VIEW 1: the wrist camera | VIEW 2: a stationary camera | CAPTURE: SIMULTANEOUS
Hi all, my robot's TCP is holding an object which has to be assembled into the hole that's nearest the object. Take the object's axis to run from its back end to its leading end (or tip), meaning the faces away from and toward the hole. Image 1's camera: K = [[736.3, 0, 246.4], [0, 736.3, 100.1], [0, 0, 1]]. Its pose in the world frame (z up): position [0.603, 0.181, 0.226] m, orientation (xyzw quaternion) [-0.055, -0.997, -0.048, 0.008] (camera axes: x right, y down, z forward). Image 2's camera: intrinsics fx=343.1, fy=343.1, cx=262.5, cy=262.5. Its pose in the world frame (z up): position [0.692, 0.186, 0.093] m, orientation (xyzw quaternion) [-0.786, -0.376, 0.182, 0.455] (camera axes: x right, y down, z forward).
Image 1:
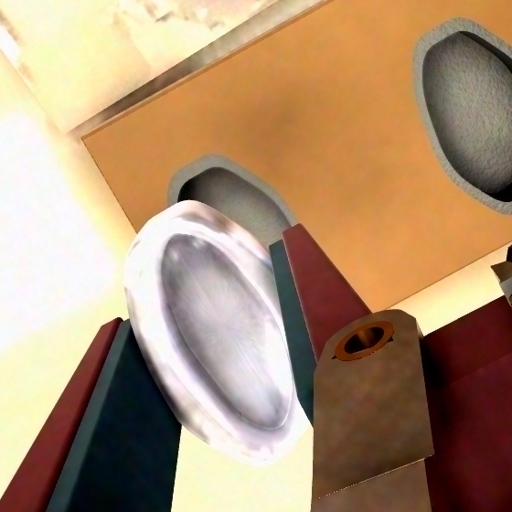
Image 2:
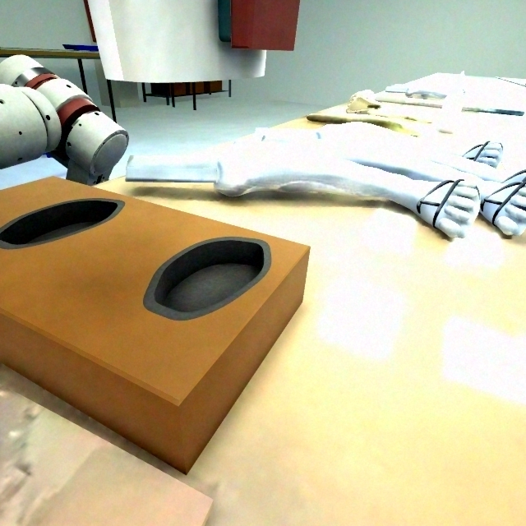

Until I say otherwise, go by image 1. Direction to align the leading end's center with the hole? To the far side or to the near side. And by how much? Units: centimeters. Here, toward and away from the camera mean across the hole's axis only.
0.56 cm to the far side

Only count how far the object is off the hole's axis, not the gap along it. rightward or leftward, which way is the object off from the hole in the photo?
leftward

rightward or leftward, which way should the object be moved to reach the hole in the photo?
rightward

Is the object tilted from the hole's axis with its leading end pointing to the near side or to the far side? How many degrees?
2° to the far side

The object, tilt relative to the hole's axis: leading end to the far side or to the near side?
far side

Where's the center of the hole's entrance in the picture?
[242, 250]

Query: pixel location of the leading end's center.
[226, 312]

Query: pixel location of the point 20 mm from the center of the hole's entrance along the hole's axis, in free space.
[244, 274]

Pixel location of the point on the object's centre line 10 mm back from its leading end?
[226, 332]

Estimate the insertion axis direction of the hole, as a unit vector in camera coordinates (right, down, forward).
[-0.02, -0.10, 1.00]

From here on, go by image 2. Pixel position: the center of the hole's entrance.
[213, 268]

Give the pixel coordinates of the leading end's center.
[195, 74]

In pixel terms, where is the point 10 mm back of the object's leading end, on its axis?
[192, 24]

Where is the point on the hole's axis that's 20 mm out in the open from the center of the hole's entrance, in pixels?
[212, 215]

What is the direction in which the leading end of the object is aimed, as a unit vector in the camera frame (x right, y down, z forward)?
[-0.03, 0.84, 0.53]

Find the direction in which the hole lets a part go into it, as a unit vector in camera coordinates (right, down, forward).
[-0.06, 0.85, 0.52]

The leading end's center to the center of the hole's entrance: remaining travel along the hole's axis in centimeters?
5.92 cm

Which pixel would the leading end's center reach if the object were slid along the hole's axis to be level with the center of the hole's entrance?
[204, 278]

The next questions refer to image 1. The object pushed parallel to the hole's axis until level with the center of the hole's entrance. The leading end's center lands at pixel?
[228, 230]
